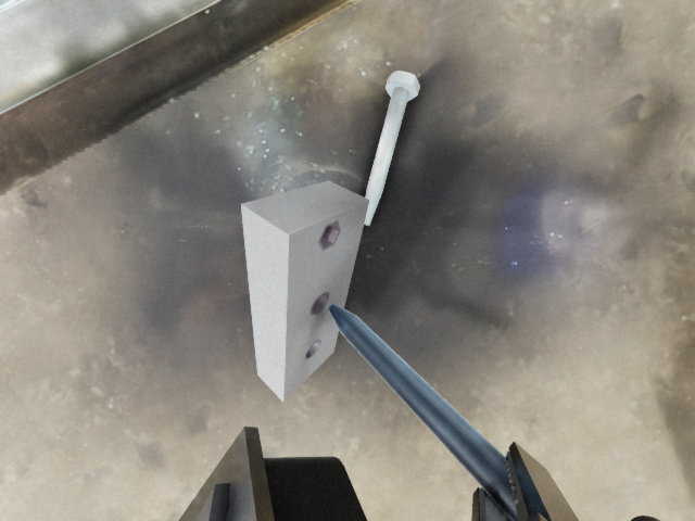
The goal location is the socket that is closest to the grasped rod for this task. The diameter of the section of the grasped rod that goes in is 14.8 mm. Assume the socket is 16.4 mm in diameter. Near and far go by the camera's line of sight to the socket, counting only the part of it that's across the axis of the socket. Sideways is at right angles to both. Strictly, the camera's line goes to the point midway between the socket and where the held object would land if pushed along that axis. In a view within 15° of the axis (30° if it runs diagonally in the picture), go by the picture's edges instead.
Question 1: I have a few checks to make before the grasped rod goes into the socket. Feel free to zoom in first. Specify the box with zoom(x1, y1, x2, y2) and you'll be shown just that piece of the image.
zoom(300, 260, 410, 370)
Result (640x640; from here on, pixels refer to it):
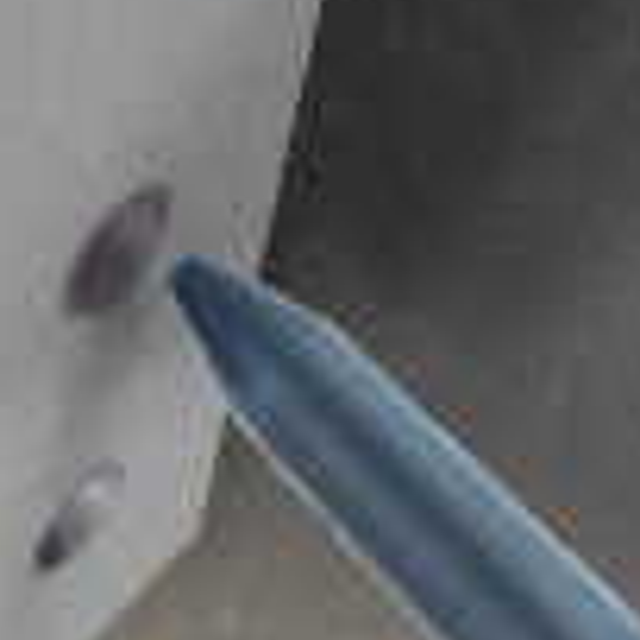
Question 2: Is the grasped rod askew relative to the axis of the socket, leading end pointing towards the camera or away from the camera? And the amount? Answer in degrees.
15° away
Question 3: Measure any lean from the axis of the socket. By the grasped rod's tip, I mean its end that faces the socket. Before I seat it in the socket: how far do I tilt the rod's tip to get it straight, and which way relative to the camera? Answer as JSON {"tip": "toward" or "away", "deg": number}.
{"tip": "toward", "deg": 15}
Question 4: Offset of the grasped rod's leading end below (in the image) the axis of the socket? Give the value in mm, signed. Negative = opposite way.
-3.1
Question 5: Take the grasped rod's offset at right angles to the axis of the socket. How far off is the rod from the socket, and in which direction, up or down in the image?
3.1 mm up
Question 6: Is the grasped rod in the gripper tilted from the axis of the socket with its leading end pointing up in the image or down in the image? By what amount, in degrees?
7° up
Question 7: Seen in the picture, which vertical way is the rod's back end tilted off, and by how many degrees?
Down, 7°
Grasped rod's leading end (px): [185, 271]
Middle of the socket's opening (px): [117, 253]
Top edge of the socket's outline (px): [158, 197]
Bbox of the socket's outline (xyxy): [69, 195, 162, 310]
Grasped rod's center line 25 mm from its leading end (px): [317, 407]
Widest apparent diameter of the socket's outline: 138 px
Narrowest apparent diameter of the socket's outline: 55 px
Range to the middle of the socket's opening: 18.0 cm
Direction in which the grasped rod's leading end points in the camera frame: [-0.61, -0.46, 0.64]
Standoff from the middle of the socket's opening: 9.0 mm
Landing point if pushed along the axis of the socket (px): [130, 229]
